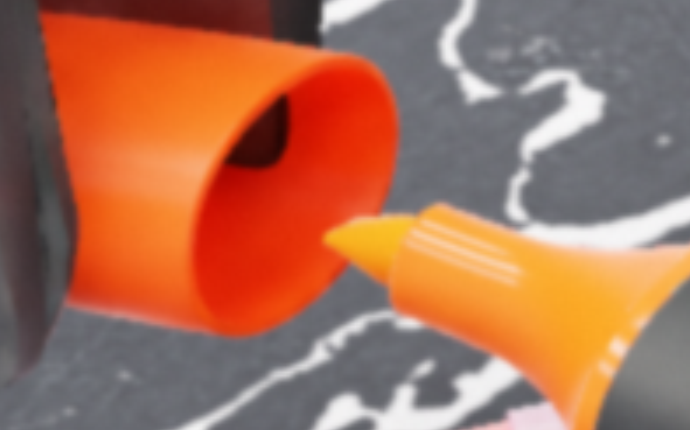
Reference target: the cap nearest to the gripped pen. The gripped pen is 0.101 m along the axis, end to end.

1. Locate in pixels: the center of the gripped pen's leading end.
[337, 226]
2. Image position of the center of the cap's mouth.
[295, 195]
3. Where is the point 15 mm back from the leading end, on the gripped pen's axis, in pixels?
[530, 303]
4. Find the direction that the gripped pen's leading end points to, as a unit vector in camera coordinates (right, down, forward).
[-0.84, -0.33, 0.43]
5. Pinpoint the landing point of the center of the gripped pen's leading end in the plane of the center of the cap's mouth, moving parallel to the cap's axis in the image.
[266, 213]
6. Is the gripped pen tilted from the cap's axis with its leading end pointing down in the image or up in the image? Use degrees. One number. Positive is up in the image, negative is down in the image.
+10
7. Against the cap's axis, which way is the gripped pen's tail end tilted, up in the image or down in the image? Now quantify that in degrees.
10 degrees down
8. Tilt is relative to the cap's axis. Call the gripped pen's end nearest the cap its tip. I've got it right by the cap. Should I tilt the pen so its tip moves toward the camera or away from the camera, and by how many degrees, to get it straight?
Tip away from the camera, 6°
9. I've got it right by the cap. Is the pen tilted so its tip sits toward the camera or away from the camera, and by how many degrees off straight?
Tip toward the camera, 6°
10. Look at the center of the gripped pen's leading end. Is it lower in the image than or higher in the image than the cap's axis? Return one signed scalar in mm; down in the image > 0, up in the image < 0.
+1.6
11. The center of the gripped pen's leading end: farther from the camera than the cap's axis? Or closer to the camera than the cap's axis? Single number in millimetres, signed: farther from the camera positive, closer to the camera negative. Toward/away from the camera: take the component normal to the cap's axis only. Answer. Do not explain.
-3.3
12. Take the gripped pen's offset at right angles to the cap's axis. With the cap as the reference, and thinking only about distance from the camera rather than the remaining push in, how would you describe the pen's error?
Closer to the camera than the target
